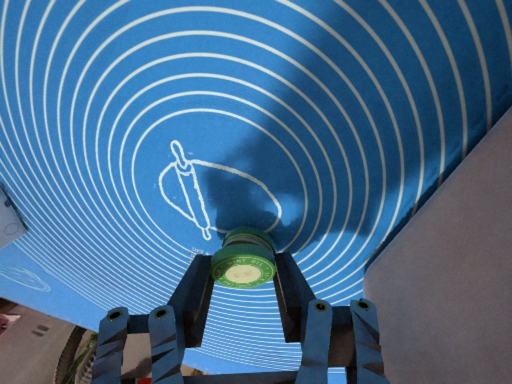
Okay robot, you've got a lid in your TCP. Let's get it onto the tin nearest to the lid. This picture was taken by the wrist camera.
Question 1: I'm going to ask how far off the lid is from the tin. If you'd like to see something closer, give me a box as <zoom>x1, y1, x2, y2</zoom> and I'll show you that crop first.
<zoom>200, 200, 310, 310</zoom>
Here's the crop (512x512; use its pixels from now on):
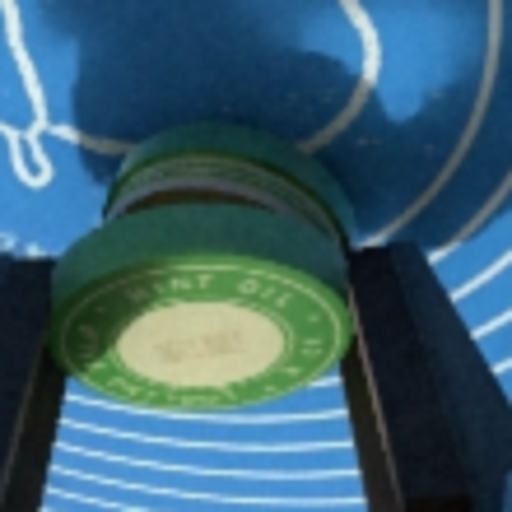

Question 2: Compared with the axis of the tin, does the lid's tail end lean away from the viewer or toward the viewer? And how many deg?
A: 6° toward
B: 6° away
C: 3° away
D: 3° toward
B

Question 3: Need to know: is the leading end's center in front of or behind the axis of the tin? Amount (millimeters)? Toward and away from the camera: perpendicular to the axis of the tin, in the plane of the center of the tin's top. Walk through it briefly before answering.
Leading end at [201, 292], tin at [216, 274]
Gap along the axis ≈ 11.0 mm
Pushed straight on, it lands at [217, 239]
Its miss has a component of 33.3 px toward the viewer
Scale that way ≈ 4.09 px/mm
Offset = 33.3 / 4.09 = 8.1 mm
Answer: In front, 8.1 mm

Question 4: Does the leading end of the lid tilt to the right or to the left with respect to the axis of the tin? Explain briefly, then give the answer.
Leading end at [201, 292]
10 mm back along its center line: [201, 353]
If it were straight, that would be at [184, 345]
The difference has a component of 17.9 px to the right
At about 6.82 px/mm, that's 17.9 / 6.82 = 2.6 mm
Its tail end leans asin(2.6 / 10) = 15° that way, so its leading end points to the left
Answer: Left

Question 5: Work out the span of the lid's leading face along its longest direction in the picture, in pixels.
301 px

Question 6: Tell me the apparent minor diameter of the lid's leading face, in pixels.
163 px

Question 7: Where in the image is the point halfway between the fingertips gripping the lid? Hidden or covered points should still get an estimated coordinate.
[203, 309]

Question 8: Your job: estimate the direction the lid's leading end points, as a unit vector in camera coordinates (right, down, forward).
[-0.04, -0.66, 0.75]
